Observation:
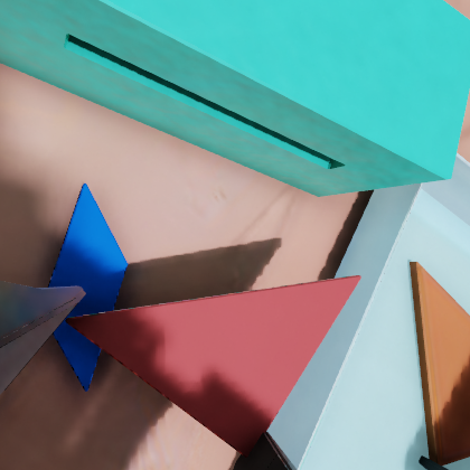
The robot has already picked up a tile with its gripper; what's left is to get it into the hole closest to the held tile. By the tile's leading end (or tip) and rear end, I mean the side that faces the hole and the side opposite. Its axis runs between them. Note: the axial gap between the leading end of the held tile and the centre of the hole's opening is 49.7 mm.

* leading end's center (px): (224, 294)
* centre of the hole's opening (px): (219, 112)
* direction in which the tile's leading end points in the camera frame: [-0.13, -0.98, 0.12]
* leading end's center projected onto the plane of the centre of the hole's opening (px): (268, 130)

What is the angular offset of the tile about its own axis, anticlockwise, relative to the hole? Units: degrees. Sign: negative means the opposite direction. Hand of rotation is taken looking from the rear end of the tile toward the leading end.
10.6

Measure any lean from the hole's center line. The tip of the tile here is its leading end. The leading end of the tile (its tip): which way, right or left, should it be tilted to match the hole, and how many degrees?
Right, 23.5°

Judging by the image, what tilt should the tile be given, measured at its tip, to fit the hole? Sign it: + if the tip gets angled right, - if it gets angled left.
23.5°

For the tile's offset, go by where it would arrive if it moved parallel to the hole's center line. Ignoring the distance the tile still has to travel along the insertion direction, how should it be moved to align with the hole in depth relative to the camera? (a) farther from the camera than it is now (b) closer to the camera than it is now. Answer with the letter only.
b

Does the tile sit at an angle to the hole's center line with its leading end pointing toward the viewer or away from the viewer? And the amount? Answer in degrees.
toward, 1.2 degrees

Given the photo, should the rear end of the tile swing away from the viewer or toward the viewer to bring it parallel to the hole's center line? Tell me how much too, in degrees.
toward, 1.2 degrees
